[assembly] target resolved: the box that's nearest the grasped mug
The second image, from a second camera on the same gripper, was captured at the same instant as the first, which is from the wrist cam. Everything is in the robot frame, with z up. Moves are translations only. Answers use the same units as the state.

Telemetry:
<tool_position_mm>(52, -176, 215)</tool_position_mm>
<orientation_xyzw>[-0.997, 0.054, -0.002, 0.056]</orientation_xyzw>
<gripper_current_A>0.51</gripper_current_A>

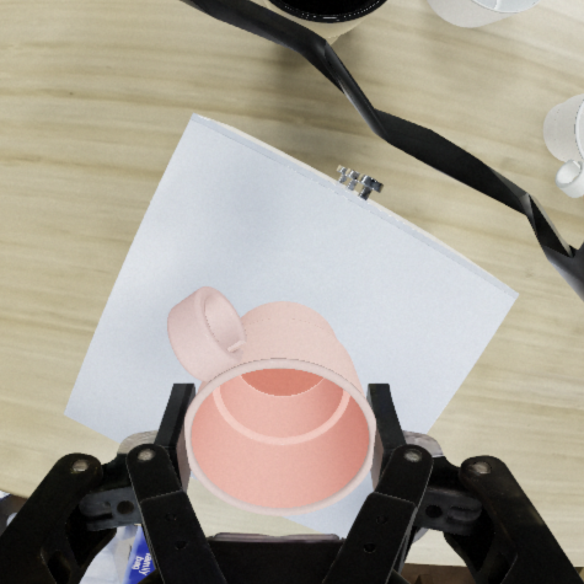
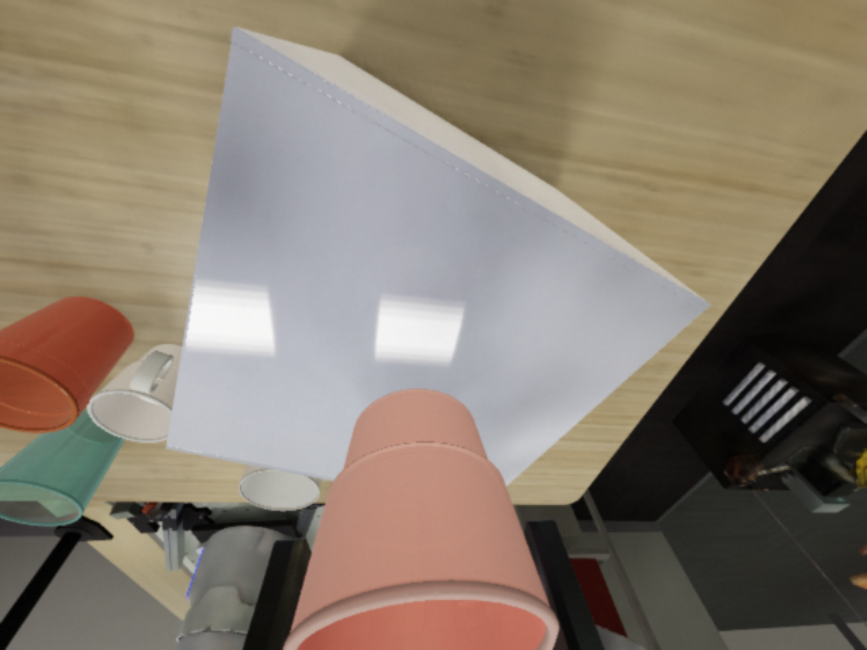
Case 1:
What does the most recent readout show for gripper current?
0.51 A
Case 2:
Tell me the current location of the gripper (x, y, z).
(52, -176, 215)
